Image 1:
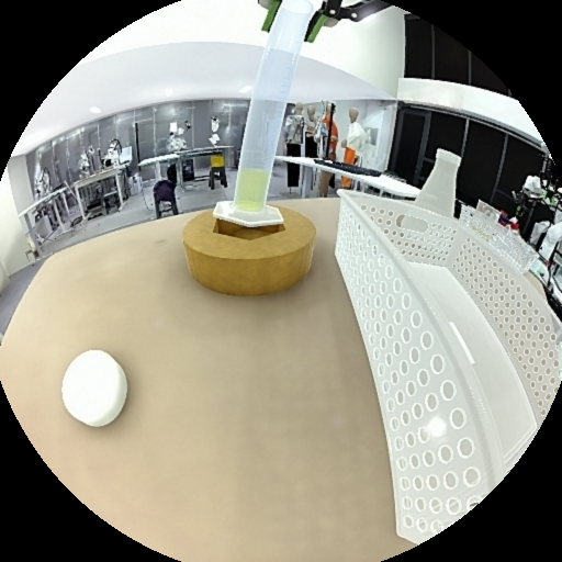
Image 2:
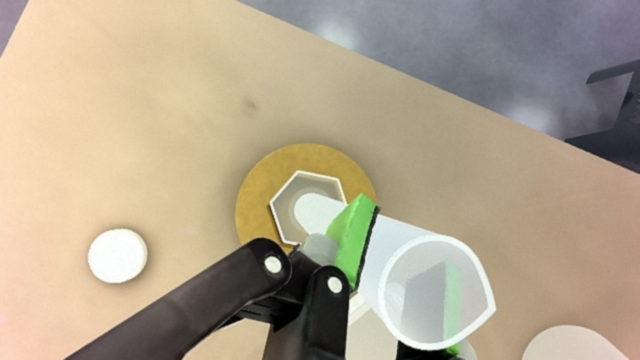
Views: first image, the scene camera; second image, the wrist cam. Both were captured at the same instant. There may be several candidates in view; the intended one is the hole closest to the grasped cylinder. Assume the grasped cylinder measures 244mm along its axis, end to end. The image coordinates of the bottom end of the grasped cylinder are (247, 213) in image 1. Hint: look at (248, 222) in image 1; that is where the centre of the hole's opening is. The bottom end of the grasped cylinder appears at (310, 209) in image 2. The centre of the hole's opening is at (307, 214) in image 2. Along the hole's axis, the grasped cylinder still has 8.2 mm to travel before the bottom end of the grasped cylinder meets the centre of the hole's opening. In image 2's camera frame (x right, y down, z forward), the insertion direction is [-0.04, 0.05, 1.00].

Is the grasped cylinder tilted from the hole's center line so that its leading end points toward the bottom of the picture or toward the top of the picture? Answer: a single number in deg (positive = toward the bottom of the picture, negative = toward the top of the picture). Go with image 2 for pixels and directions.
-4

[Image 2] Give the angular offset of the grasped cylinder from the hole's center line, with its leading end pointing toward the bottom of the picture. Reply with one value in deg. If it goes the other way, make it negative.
-4

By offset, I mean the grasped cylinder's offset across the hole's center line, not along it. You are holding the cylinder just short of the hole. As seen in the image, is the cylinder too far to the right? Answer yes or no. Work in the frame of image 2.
Yes

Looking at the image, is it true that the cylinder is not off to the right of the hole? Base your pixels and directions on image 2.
No

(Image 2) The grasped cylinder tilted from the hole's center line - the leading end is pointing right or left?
left

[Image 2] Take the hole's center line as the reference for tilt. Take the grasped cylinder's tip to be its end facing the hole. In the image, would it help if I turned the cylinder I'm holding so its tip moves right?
Yes

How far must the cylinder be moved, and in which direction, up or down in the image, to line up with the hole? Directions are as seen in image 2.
4.6 mm down

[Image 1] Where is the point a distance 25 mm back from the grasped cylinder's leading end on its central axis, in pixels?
(251, 189)

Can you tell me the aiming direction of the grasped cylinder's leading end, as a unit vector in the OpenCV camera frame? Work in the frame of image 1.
[-0.20, 0.80, 0.57]

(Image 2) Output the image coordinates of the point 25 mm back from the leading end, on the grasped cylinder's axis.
(314, 212)

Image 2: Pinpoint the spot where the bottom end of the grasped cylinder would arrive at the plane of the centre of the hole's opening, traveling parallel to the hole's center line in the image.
(310, 209)

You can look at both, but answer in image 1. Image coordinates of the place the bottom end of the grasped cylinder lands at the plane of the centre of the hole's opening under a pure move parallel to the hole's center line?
(248, 220)

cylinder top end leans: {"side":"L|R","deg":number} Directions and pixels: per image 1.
{"side":"R","deg":8}

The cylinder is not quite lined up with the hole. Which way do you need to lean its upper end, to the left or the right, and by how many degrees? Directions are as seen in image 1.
To the left, 8°
